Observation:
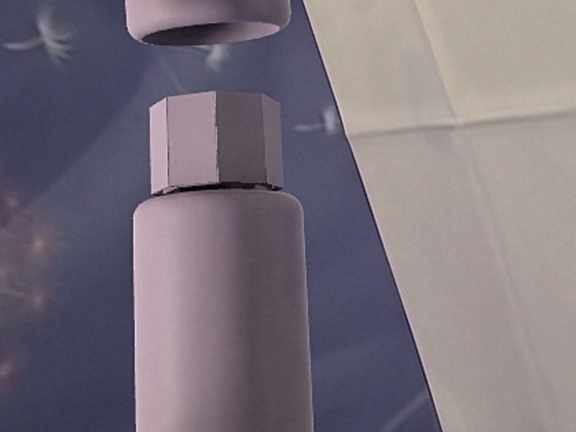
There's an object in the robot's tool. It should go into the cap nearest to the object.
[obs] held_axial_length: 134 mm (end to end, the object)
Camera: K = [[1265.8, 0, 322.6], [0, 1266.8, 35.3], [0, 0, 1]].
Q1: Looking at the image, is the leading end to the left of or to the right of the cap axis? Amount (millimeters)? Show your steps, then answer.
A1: Leading end at (215, 105), cap at (210, 34)
Gap along the axis ≈ 9.5 mm
Pushed straight in, it lands at (209, 33)
Its miss has a component of 1.9 px left
Scale that way ≈ 7.62 px/mm
Offset = 1.9 / 7.62 = 0.2 mm
=> 0.2 mm left

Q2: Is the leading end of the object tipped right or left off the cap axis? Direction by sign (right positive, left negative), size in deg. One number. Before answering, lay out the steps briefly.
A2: Leading end at (215, 105)
30 mm back along its center line: (222, 341)
If it were straight, that would be at (234, 340)
The difference has a component of 12.4 px left
At about 8.0 px/mm, that's 12.4 / 8.0 = 1.6 mm
Its tail end leans asin(1.6 / 30) = 3° that way, so its leading end points right
=> 3

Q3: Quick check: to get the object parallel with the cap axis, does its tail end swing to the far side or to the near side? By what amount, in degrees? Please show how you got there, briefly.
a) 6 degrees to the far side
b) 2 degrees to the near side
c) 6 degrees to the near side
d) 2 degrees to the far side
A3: If it were straight, the object would be seen about 84° from end-on
It's seen about 78° from end-on
Its tail end leans 84 - 78 = 6° to the near side, so its leading end points to the far side
=> a

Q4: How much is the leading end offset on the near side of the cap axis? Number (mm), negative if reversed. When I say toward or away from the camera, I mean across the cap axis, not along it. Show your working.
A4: Leading end at (215, 105), cap at (210, 34)
Gap along the axis ≈ 9.5 mm
Pushed straight in, it lands at (209, 33)
Its miss has a component of 0.7 px to the near side
Scale that way ≈ 1.16 px/mm
Offset = 0.7 / 1.16 = 0.6 mm
=> 0.6

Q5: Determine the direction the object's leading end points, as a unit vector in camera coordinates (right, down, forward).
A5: [-0.05, -0.96, 0.26]

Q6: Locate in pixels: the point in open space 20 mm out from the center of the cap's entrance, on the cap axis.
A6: (223, 186)

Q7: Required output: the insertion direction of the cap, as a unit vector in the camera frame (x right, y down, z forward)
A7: [-0.10, -0.99, 0.14]
